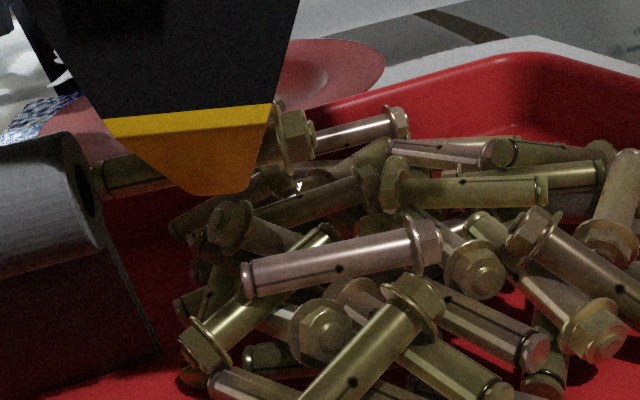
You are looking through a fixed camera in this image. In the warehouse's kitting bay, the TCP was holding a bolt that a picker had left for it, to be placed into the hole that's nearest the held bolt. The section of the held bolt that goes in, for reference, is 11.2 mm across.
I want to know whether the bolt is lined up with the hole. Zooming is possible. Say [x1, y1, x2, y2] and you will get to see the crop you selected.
[20, 90, 170, 240]
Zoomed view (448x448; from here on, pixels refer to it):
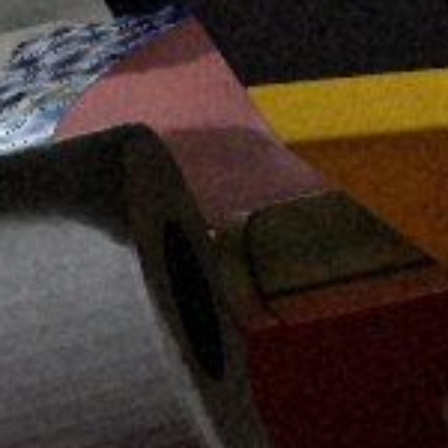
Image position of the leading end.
(237,273)
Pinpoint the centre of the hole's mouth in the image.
(194,301)
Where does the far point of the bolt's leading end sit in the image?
(259,268)
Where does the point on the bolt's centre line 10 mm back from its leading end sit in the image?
(342,249)
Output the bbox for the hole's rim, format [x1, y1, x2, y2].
[163, 219, 224, 382]
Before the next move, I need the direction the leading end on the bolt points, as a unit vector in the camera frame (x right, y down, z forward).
[-0.98, 0.21, 0.06]
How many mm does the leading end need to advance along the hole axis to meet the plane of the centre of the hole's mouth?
3.4 mm
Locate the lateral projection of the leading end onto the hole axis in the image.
(233,291)
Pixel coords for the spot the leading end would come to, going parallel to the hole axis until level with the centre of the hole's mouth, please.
(199,283)
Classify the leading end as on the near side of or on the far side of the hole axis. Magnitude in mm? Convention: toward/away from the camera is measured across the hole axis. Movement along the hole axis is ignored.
4.1 mm to the far side
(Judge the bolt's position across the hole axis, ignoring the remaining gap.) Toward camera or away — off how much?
4.1 mm away from the camera.
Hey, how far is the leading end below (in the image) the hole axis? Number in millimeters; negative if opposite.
-1.4
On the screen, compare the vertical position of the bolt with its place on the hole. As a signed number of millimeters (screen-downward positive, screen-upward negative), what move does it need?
+1.4 mm
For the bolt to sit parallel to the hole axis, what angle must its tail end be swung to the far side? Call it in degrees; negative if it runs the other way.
11
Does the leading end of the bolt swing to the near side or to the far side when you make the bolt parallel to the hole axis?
near side
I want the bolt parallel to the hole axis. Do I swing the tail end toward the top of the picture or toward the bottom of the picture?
up
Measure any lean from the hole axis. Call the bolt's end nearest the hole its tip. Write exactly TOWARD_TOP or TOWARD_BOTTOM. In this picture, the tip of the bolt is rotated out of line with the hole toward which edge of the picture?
TOWARD_TOP
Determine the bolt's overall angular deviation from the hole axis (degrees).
11
